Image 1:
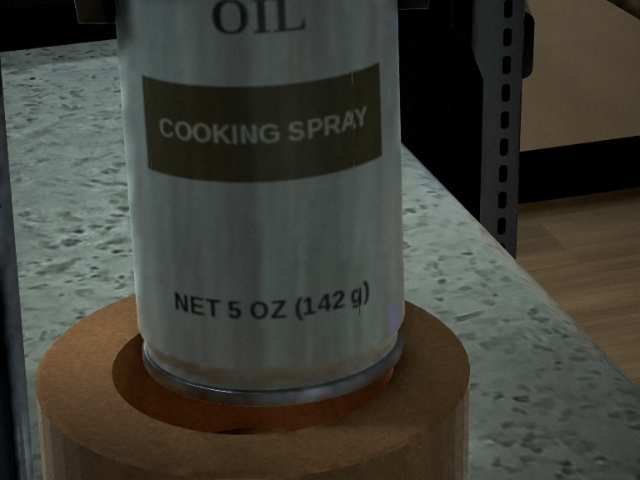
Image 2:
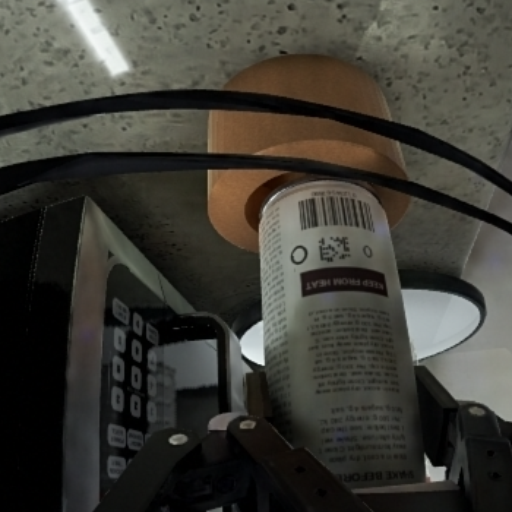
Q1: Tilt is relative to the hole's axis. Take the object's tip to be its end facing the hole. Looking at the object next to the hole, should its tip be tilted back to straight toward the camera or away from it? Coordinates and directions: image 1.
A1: Its tip should be tilted back away from the camera.
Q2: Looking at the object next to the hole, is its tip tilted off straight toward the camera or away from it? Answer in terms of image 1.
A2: Its tip is tilted off toward the camera.
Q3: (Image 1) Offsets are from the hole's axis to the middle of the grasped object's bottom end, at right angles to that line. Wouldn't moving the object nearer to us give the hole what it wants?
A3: Yes
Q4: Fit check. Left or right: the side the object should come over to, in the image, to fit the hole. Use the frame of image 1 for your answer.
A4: Left
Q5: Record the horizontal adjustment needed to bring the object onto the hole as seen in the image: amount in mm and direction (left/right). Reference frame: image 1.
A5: 4 mm left
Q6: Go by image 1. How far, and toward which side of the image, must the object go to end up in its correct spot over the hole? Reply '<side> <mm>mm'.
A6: left 4mm
